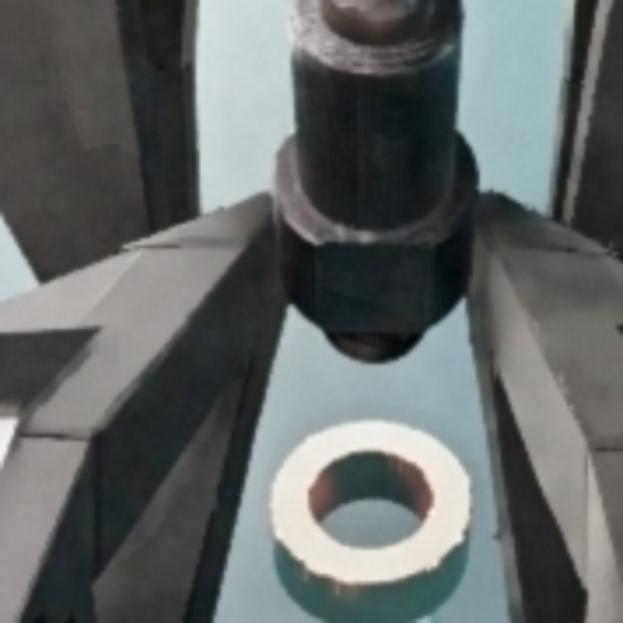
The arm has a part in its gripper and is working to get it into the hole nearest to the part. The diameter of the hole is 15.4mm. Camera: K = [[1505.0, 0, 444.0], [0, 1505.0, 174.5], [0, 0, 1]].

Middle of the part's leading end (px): (373, 324)
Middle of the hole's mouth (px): (371, 498)
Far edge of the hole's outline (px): (371, 449)
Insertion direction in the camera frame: [-0.03, 0.77, 0.64]
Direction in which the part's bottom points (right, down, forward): [-0.04, 0.63, 0.77]
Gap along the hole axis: 32.0 mm
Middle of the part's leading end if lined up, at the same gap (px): (370, 314)
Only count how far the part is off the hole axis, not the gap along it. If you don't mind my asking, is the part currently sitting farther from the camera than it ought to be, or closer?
closer
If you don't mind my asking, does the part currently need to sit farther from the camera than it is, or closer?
farther
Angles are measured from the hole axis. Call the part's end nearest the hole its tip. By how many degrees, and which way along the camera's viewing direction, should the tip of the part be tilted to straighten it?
11.1° toward the camera
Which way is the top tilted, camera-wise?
Toward the camera.
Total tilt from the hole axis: 11.1°
